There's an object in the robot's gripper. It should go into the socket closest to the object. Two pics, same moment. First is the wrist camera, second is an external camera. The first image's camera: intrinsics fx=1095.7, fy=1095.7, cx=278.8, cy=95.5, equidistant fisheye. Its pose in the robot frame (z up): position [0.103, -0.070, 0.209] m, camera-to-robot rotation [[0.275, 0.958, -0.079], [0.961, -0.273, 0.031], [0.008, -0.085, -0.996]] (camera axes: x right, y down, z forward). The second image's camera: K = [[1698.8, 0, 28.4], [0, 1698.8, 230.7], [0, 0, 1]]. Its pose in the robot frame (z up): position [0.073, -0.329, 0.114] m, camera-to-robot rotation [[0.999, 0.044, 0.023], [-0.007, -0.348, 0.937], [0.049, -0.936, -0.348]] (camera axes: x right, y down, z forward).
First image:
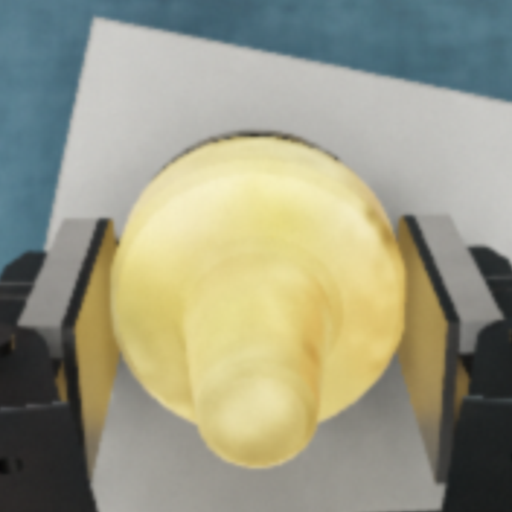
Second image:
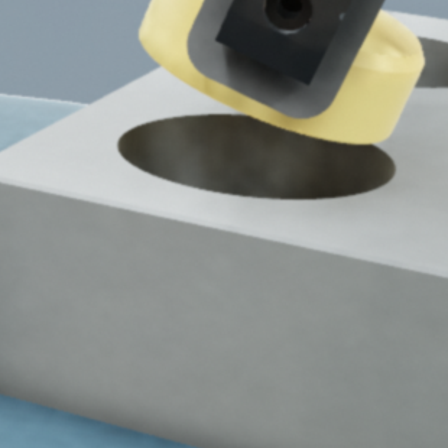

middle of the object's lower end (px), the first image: (257, 271)
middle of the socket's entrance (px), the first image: (255, 265)
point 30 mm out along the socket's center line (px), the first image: (252, 281)
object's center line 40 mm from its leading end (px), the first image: (259, 387)
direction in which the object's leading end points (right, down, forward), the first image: [-0.02, -0.18, 0.98]
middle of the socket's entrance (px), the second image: (255, 154)
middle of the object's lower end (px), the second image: (264, 83)
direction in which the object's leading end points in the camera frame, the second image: [-0.31, 0.87, 0.38]
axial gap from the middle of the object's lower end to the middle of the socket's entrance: 11.3 mm
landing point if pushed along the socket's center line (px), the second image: (257, 153)
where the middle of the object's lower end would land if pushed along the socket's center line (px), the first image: (258, 266)

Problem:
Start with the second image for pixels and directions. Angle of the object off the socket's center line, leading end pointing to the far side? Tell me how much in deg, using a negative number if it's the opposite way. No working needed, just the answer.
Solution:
1

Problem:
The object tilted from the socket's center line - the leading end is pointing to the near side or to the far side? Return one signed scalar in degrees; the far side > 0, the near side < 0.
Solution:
1

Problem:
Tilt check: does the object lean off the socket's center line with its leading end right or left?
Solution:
left

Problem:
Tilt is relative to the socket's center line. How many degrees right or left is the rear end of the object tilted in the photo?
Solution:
15° right.
